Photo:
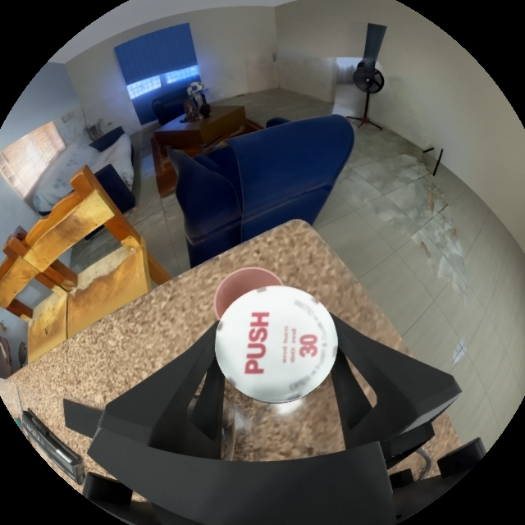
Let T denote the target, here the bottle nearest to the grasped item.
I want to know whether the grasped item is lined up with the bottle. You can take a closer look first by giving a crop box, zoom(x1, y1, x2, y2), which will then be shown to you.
zoom(120, 170, 430, 480)
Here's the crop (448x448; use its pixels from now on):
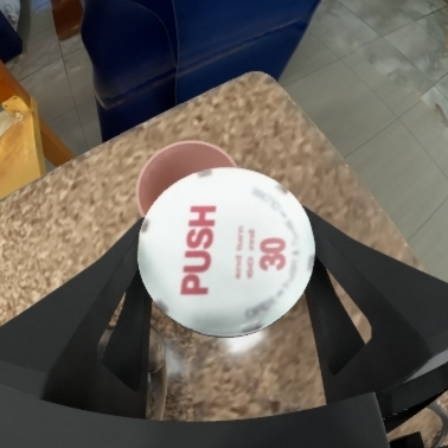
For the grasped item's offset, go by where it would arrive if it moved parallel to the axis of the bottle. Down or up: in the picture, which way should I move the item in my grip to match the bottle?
up
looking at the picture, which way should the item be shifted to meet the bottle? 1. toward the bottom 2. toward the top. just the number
2
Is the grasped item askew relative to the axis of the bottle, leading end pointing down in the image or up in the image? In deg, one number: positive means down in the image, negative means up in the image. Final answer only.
+6
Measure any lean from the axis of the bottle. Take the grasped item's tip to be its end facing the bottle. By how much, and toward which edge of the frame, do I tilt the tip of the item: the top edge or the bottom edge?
6° toward the top edge
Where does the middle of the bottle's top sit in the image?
(188, 187)
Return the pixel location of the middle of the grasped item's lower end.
(226, 254)
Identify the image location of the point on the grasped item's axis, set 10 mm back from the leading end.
(226, 247)
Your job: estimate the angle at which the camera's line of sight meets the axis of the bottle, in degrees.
22°
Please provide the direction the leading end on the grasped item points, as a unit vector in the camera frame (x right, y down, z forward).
[0.07, 0.60, 0.80]
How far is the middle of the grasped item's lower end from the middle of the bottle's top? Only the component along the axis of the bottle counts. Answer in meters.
0.019 m
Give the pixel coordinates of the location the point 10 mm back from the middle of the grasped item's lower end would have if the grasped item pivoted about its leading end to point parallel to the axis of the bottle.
(225, 250)
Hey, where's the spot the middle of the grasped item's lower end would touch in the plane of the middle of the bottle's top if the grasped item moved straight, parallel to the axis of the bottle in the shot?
(227, 260)
